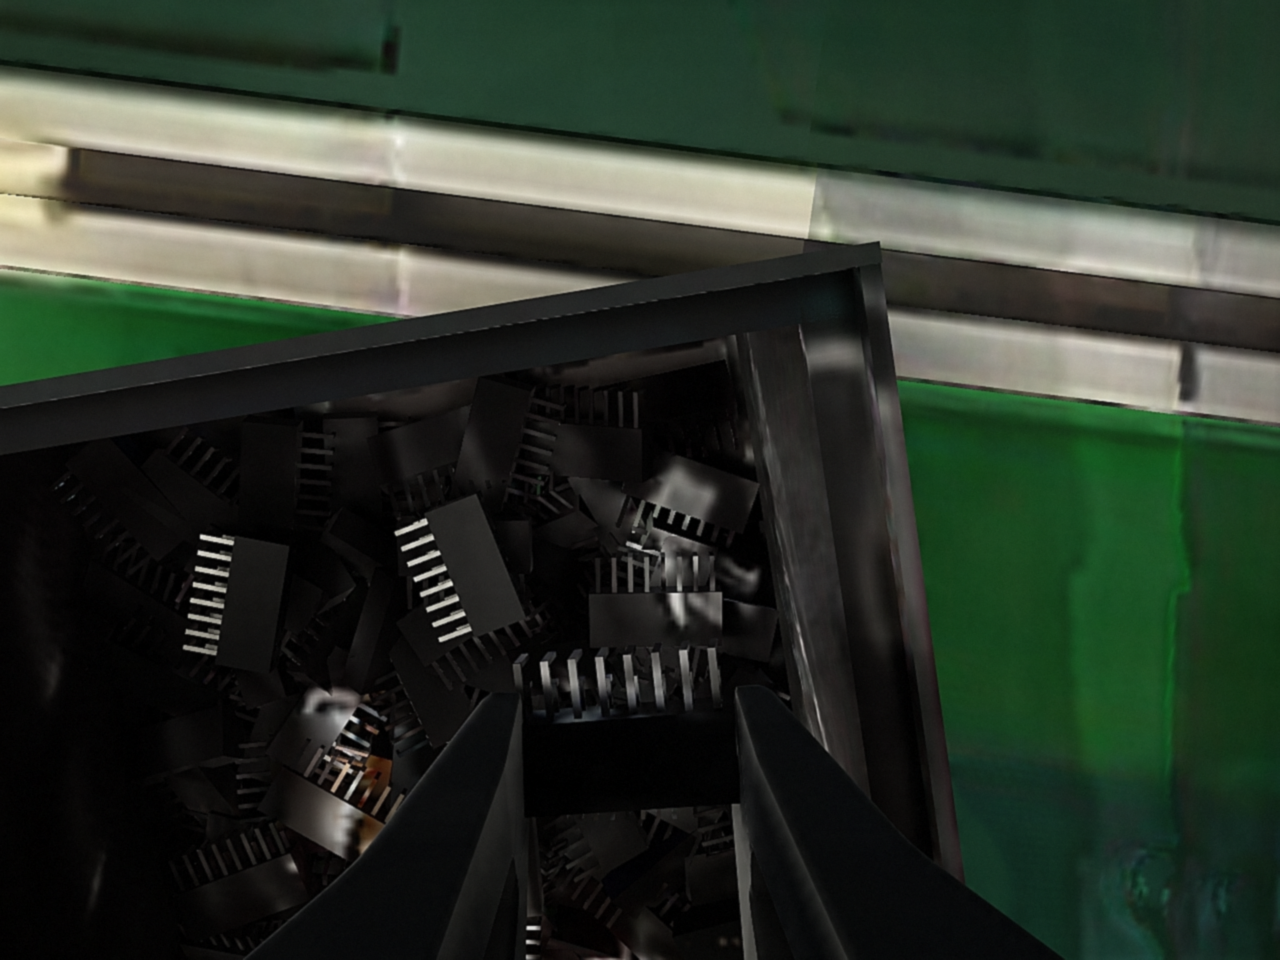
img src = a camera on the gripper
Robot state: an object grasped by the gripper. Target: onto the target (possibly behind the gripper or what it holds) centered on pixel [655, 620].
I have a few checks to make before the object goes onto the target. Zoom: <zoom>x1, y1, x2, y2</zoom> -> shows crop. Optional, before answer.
<zoom>450, 350, 930, 830</zoom>
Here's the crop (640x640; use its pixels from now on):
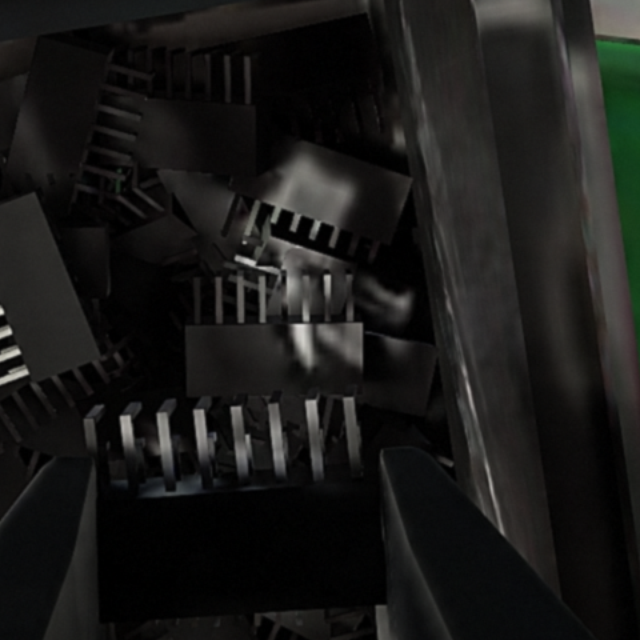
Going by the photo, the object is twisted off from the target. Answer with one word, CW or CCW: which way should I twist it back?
CW
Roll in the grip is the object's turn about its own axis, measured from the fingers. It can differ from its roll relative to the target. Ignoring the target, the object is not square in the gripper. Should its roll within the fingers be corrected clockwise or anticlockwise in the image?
Clockwise
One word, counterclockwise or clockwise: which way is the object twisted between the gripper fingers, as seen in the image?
counterclockwise
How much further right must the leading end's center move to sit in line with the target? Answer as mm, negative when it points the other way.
4
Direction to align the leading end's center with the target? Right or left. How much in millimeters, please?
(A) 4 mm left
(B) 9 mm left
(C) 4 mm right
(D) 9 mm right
C
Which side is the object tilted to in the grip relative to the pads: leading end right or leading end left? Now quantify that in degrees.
8° right
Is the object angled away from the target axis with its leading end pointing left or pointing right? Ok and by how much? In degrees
6° right
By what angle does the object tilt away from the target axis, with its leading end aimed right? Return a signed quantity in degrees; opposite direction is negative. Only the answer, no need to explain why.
6
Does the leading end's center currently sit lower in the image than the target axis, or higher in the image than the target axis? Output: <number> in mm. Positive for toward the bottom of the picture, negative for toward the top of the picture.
-9
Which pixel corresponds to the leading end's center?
(235, 492)
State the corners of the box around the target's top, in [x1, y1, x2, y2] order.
[184, 321, 364, 398]
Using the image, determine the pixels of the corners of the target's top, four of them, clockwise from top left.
(184, 324), (363, 321), (364, 395), (186, 398)
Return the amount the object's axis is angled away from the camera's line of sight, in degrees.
18
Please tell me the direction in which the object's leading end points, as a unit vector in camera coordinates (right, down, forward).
[0.11, -0.09, 0.99]
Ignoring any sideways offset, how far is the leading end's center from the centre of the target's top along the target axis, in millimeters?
Hard to tell from nearly end-on: roughly 68 to 88 mm. A look from the side would help.
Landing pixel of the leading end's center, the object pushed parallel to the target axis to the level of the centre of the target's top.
(243, 285)
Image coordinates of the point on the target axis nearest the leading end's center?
(285, 613)
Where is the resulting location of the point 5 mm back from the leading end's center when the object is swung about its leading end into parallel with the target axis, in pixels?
(234, 516)
